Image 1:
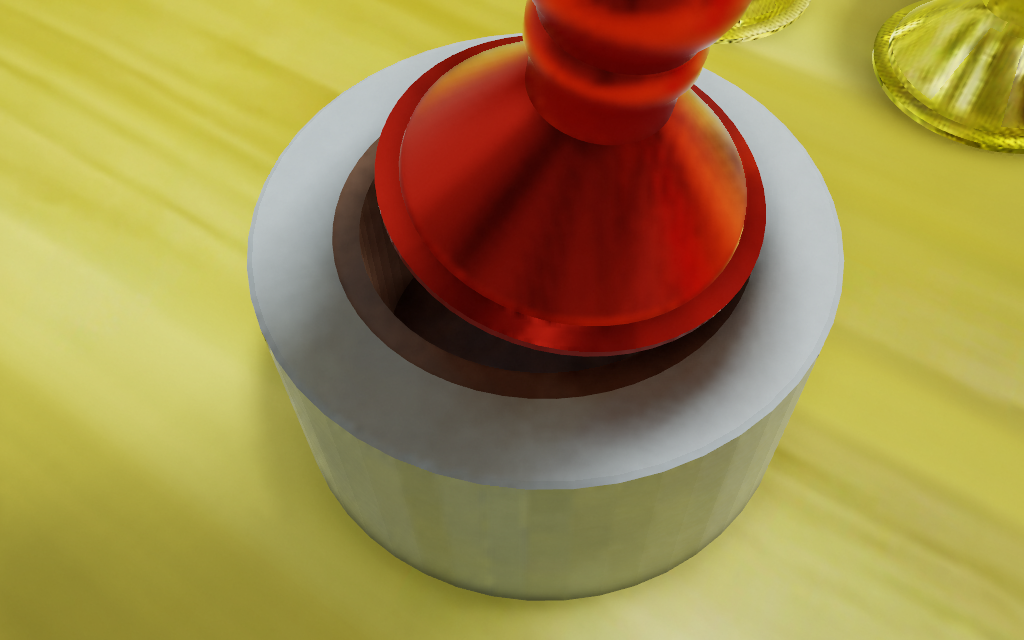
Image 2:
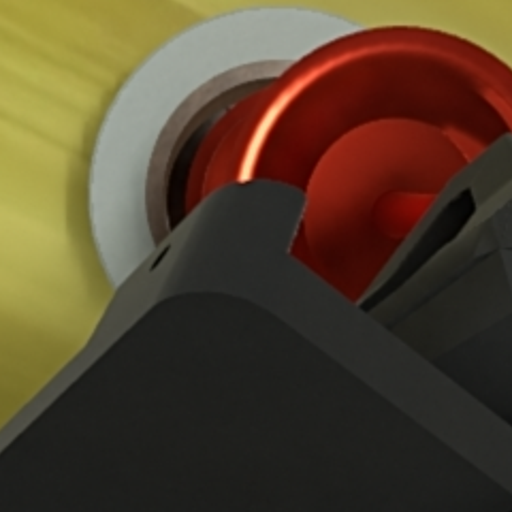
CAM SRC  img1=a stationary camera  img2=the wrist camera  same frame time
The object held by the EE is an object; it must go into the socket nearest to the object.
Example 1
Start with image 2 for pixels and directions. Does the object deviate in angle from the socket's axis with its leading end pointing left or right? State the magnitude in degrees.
left, 9°

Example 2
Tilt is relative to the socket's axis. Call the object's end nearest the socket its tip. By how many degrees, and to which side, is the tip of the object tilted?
9° to the left

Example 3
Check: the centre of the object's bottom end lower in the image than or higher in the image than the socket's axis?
lower

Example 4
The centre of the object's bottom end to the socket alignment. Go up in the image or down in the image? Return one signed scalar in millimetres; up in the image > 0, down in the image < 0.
3.1

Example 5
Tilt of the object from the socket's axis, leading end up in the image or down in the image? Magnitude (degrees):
up, 4°
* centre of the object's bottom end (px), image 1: [571, 184]
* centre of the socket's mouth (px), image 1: [542, 217]
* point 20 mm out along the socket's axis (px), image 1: [543, 134]
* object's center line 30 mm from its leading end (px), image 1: [610, 49]
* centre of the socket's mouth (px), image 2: [283, 195]
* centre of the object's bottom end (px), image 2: [306, 204]
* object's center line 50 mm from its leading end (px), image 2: [366, 211]
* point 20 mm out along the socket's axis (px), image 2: [289, 191]
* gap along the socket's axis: 12.3 mm
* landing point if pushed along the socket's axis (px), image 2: [301, 207]
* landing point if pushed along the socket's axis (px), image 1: [569, 233]

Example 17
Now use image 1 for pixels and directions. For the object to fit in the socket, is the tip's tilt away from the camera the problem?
Yes

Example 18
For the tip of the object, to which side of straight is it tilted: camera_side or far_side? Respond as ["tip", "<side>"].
["tip", "far_side"]
